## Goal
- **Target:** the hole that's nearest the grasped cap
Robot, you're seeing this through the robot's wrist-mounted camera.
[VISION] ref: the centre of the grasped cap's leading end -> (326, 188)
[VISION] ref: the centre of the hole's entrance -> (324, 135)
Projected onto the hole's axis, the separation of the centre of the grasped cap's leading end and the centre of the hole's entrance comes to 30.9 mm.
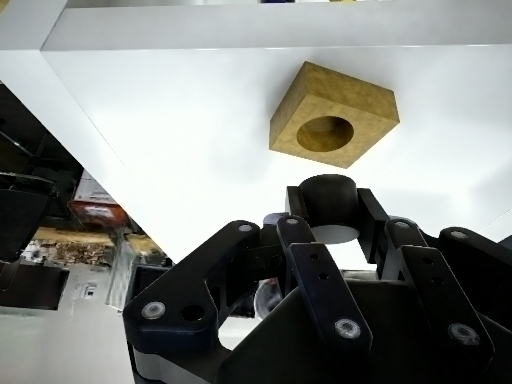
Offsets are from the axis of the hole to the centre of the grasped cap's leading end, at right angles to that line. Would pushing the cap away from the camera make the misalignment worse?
Yes

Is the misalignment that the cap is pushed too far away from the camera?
Yes

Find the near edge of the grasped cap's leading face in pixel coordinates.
(325, 173)

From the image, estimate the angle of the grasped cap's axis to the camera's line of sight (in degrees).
62

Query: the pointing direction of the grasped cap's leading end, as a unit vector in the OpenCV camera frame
[0.05, -0.89, 0.46]

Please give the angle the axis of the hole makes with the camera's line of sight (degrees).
52

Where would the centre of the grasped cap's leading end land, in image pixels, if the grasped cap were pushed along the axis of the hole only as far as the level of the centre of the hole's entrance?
(323, 140)

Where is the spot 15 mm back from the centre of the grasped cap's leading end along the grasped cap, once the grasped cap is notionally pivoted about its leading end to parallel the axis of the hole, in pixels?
(327, 214)
